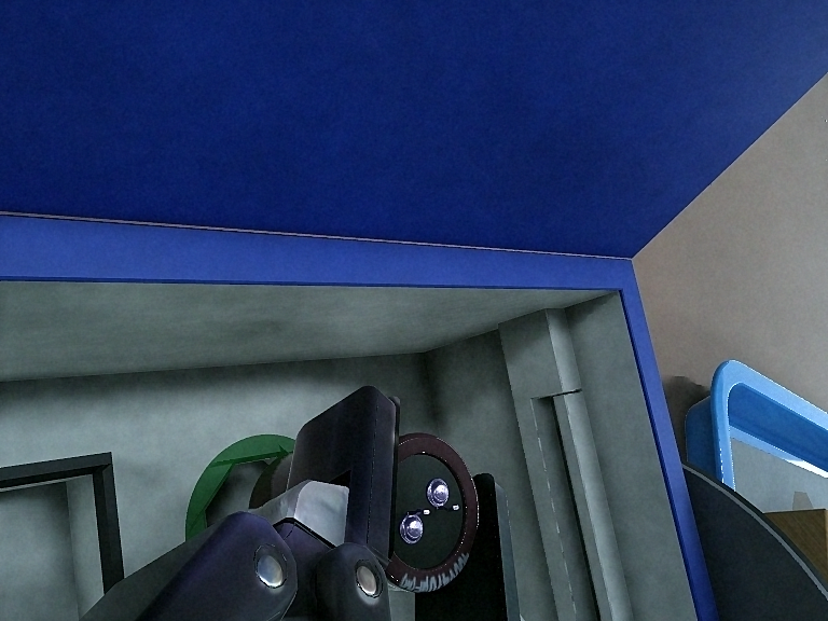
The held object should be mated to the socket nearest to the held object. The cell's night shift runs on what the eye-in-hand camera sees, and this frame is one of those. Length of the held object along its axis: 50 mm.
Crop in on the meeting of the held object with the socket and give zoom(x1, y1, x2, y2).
zoom(90, 241, 470, 621)
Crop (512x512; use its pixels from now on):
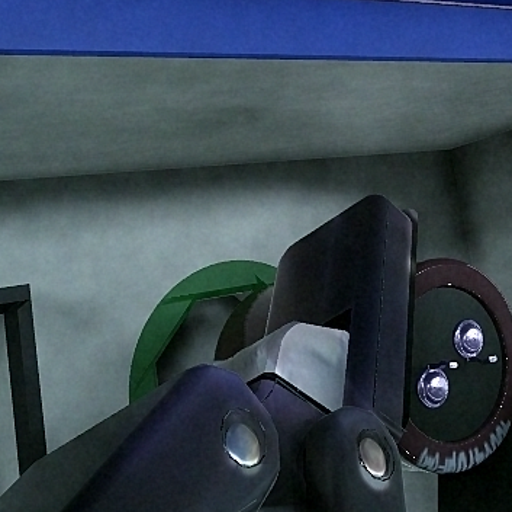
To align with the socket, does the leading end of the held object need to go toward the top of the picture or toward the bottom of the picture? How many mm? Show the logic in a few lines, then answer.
Leading end at [285, 366], socket at [244, 381]
Gap along the axis ≈ 6.4 mm
Pushed straight in, it lands at [266, 368]
Its miss has a component of 11.2 px toward the top of the picture
Scale that way ≈ 5.66 px/mm
Offset = 11.2 / 5.66 = 2.0 mm
Answer: Down, 2.0 mm
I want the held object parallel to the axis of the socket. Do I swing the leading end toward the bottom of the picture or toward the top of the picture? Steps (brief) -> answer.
Leading end at [285, 366]
50 mm back along its center line: [471, 362]
If it were straight, that would be at [474, 348]
The difference has a component of 13.0 px toward the bottom of the picture
At about 7.23 px/mm, that's 13.0 / 7.23 = 1.8 mm
Its tail end leans asin(1.8 / 50) = 2° that way, so its leading end points toward the top of the picture
Answer: Down
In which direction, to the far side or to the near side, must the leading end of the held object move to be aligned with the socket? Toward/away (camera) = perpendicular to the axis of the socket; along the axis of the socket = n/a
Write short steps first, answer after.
Leading end at [285, 366], socket at [244, 381]
Gap along the axis ≈ 6.4 mm
Pushed straight in, it lands at [266, 368]
Its miss has a component of 23.1 px to the far side
Scale that way ≈ 4.76 px/mm
Offset = 23.1 / 4.76 = 4.9 mm
Answer: Near side
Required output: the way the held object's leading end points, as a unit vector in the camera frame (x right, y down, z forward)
[-0.65, 0.22, 0.73]
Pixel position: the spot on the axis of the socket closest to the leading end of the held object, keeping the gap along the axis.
[262, 380]
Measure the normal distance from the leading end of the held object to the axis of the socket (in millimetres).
5.2 mm
